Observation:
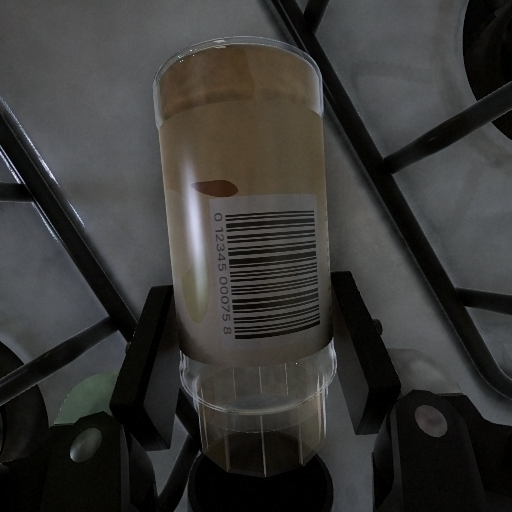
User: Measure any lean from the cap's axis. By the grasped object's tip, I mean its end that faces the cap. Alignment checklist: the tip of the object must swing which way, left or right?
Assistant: left

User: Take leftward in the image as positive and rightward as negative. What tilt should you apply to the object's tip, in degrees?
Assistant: 5°
